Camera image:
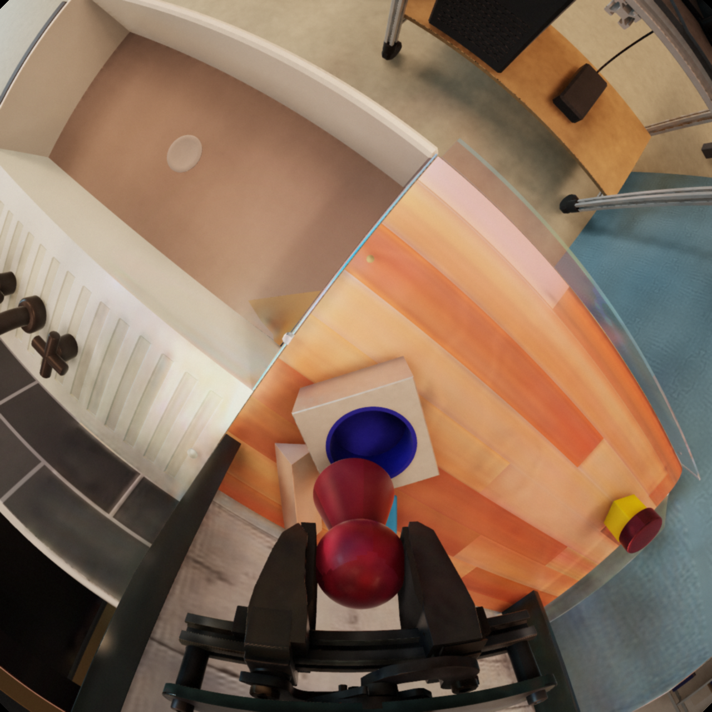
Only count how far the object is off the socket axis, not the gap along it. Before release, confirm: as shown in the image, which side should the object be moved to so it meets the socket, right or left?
Right
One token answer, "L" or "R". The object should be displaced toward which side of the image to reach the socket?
R
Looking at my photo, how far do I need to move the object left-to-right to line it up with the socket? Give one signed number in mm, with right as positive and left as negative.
+10 mm
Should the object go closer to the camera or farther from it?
Closer
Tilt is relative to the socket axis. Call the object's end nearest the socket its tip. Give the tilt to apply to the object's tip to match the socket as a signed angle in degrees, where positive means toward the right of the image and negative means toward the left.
+2°
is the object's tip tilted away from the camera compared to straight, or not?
yes
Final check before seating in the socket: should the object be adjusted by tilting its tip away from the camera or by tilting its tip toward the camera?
It should be adjusted by tilting its tip 14° toward the camera.
